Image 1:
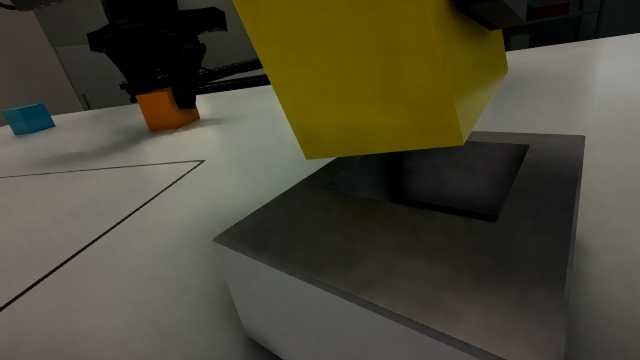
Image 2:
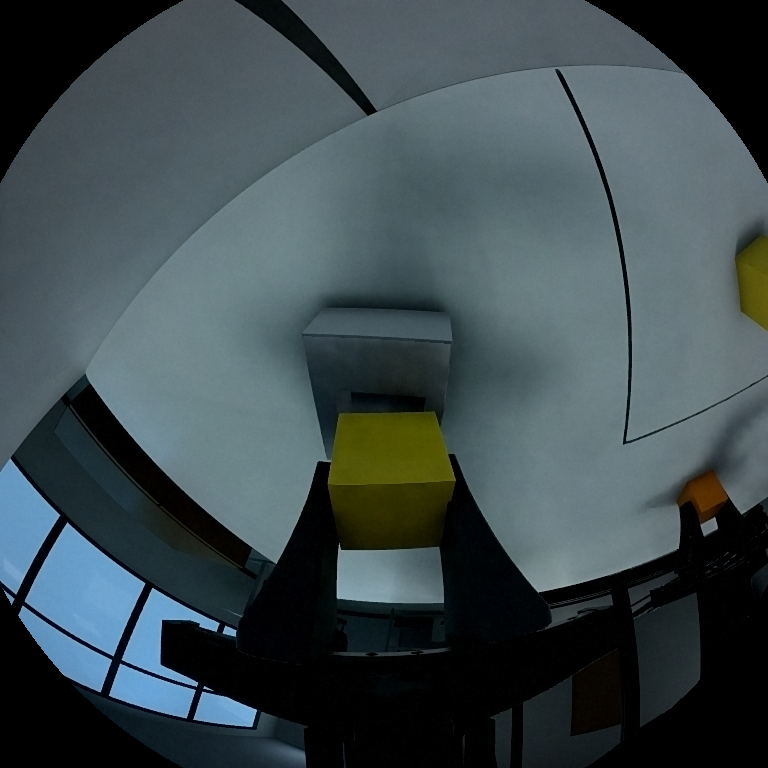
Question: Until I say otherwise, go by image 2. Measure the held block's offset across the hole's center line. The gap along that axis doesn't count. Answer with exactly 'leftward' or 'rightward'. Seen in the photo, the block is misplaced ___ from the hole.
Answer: rightward
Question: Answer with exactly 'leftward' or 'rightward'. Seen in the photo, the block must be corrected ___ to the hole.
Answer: leftward
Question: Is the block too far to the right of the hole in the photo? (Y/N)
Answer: Y
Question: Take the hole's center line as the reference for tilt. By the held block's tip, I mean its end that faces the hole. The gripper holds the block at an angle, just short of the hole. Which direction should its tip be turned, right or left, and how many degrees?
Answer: Right, 9 degrees
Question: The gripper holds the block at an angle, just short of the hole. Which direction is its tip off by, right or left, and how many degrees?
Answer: Left, 9 degrees
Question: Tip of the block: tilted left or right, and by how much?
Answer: Left by 9°
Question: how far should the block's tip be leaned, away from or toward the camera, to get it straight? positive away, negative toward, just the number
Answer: -10°
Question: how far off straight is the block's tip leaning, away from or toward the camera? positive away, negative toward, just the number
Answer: +10°
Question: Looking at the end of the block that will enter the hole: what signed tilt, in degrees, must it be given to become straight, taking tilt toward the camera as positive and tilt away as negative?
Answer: 10°
